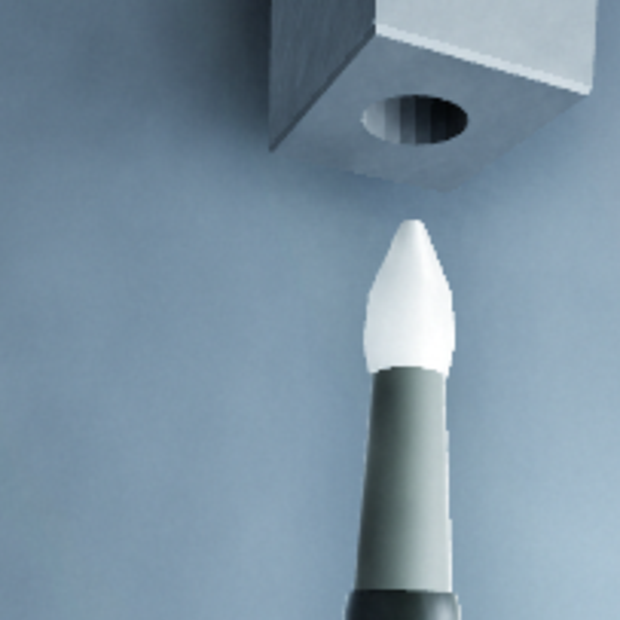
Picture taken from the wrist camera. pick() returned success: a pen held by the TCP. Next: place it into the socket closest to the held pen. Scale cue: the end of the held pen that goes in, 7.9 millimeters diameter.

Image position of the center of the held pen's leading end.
(412, 225)
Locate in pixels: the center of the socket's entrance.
(415, 121)
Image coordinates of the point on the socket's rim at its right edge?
(468, 122)
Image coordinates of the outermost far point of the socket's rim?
(414, 145)
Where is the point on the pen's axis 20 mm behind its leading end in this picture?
(405, 457)
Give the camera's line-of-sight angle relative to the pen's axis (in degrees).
67 degrees
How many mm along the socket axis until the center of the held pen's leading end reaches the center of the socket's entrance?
9 mm
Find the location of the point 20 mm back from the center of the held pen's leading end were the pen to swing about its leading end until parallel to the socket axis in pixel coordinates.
(403, 459)
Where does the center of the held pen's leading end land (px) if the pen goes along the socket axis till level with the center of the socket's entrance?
(415, 120)
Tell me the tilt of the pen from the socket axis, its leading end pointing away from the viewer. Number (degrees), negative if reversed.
+4
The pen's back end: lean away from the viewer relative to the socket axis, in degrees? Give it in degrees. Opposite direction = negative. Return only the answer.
-4
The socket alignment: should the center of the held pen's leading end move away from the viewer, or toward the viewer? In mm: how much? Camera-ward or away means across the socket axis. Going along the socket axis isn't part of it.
0 mm
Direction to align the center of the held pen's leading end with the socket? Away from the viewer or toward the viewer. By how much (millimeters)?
0 mm
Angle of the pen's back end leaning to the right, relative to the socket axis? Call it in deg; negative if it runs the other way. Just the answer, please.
+1
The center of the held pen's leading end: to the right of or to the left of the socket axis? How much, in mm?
0 mm
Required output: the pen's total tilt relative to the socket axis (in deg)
4 degrees
